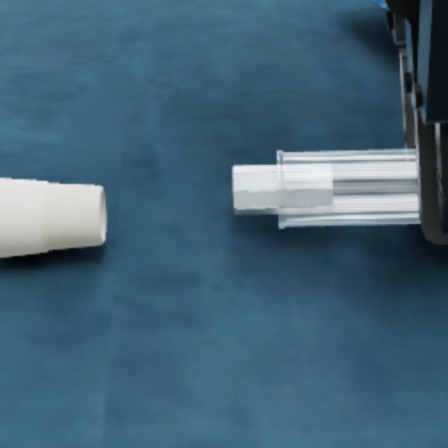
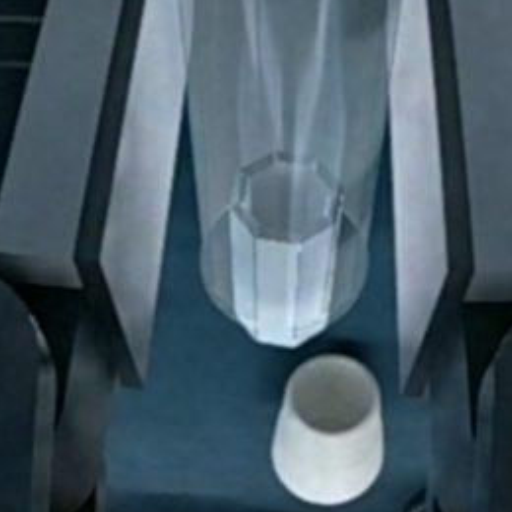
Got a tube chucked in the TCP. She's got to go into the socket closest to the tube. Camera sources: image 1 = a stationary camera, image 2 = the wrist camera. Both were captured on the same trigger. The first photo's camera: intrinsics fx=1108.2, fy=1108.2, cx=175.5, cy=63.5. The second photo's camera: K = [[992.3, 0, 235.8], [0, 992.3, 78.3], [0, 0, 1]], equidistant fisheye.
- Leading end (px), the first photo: (233, 190)
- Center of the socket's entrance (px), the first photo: (103, 215)
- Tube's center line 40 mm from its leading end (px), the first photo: (394, 186)
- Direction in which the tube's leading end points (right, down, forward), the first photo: [-1.00, 0.03, 0.08]
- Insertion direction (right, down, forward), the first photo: [-1.00, 0.03, 0.05]
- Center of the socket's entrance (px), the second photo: (332, 394)
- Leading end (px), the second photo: (283, 304)
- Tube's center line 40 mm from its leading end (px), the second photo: (288, 102)
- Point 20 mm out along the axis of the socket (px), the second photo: (337, 337)
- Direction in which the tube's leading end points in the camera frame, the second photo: [0.03, 0.66, 0.75]
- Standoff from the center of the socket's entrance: 32.6 mm
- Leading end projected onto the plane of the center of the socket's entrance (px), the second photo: (285, 404)
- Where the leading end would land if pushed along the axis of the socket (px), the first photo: (105, 193)
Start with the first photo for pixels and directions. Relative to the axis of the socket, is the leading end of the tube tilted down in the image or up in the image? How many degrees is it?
Up, 0.2°
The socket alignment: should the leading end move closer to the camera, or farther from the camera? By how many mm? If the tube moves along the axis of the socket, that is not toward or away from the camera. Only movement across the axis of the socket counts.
Closer, 5.1 mm
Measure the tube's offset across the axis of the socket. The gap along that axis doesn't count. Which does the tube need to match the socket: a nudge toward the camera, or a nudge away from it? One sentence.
It needs a nudge toward the camera.
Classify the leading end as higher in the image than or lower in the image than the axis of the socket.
Higher
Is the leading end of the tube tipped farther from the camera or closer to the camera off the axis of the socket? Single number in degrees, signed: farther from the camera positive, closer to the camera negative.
+1.6
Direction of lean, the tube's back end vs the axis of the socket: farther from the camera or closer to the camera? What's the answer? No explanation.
Closer
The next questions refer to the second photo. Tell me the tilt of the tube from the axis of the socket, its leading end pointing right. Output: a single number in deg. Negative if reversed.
-1.5
